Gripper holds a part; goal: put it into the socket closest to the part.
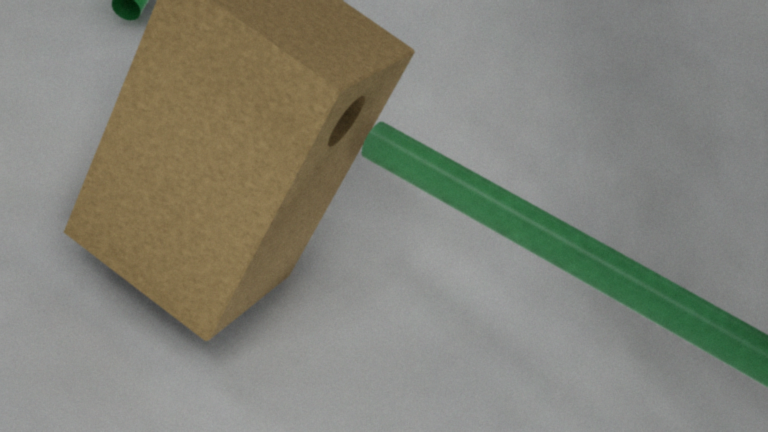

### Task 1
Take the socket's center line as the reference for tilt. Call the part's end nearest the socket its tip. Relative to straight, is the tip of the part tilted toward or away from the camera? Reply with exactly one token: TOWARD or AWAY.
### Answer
AWAY

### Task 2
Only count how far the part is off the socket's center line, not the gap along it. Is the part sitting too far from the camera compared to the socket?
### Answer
Yes

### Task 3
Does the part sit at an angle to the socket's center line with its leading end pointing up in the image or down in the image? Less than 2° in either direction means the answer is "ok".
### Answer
Down
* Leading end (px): (373, 139)
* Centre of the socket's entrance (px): (346, 121)
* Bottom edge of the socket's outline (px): (328, 146)
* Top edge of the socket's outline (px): (364, 96)
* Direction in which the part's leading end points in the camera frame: [-0.82, -0.49, 0.30]

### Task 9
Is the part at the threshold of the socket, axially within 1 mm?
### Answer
No
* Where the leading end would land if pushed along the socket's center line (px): (349, 122)
